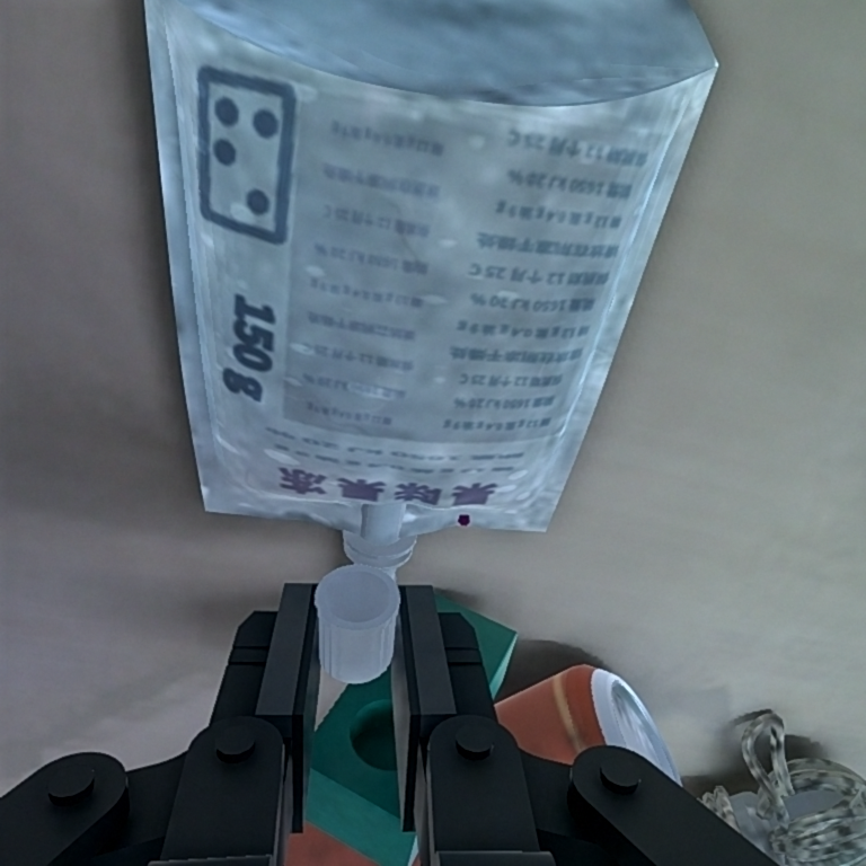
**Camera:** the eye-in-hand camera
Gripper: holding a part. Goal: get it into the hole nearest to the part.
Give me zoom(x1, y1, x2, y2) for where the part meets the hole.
zoom(230, 550, 500, 820)
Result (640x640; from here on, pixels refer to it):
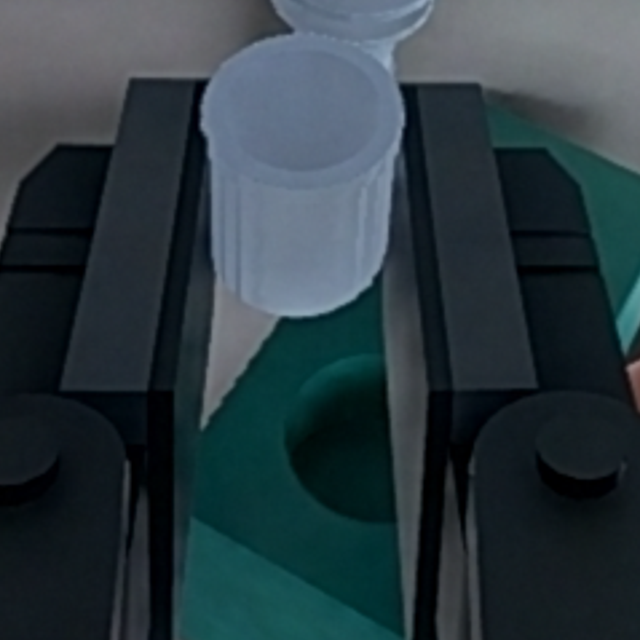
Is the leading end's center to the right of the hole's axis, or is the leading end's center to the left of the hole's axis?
left
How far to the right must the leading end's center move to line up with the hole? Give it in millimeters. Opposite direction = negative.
9.1
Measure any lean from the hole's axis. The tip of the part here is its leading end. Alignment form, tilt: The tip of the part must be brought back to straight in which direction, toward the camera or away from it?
The tip must be brought back 2° toward the camera.
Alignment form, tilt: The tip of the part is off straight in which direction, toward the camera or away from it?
The tip is off straight by 2° away from the camera.
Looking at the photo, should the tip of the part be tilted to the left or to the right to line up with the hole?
To the left.
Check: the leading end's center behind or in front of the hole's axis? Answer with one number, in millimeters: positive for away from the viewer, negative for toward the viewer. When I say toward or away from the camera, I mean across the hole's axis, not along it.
-0.9
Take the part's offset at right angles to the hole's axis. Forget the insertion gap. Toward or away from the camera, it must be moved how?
Away from the camera
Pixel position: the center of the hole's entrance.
(377, 435)
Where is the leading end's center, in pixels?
(298, 250)
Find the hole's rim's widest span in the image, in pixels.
187 px
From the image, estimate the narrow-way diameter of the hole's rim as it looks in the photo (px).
168 px
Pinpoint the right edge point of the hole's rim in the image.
(469, 449)
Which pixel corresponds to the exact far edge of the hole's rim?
(388, 354)
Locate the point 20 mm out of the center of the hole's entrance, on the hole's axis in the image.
(405, 293)
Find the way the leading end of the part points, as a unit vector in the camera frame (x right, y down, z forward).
[-0.08, 0.80, 0.59]
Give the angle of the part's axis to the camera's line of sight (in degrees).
36°
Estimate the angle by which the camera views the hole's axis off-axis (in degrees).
33°
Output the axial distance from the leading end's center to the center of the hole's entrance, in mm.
24.4 mm
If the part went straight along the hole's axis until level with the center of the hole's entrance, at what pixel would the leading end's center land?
(273, 428)
